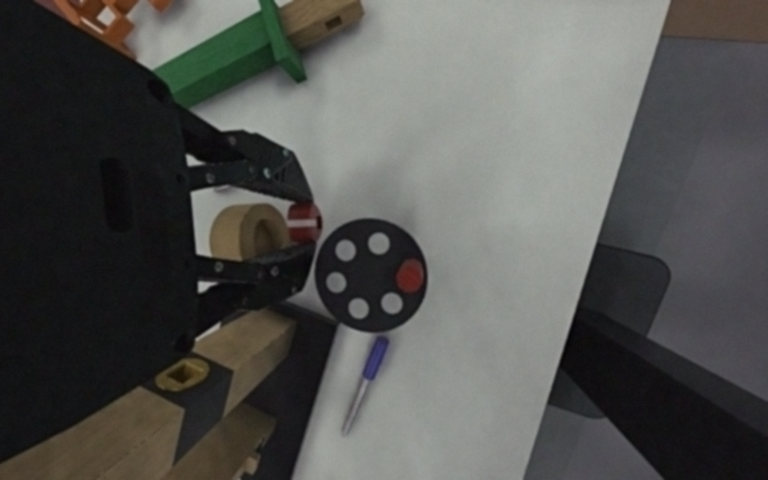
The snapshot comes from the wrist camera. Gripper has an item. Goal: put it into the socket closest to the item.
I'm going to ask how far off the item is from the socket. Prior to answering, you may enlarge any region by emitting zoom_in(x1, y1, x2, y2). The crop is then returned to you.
zoom_in(210, 150, 360, 300)
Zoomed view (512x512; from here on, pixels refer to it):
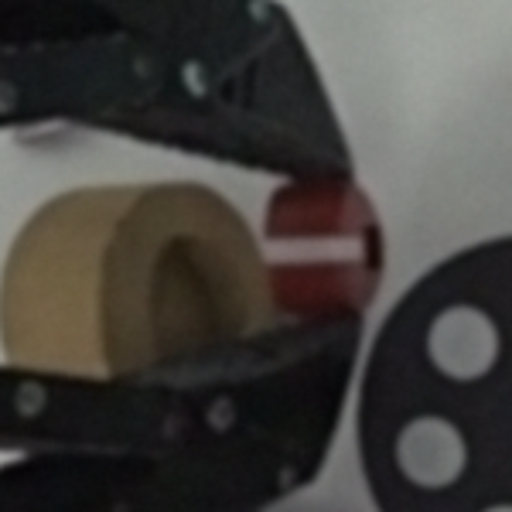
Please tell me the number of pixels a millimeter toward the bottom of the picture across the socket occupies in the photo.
3.9
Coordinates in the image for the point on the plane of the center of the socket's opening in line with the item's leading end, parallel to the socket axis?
(192, 254)
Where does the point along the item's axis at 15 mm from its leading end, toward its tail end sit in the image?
(351, 248)
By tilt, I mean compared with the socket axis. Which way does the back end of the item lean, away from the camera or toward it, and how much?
Away from the camera, 6.9 degrees.
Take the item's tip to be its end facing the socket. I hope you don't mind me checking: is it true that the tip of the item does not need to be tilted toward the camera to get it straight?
Yes
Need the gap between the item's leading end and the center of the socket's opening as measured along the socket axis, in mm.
27.1 mm
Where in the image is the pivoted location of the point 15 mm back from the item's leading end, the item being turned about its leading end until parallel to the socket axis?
(348, 248)
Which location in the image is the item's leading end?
(291, 250)
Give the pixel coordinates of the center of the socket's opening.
(199, 309)
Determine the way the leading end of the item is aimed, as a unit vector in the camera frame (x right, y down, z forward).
[-1.00, 0.03, 0.06]
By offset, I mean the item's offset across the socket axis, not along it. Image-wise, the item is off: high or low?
High
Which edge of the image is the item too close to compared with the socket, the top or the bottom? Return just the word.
top
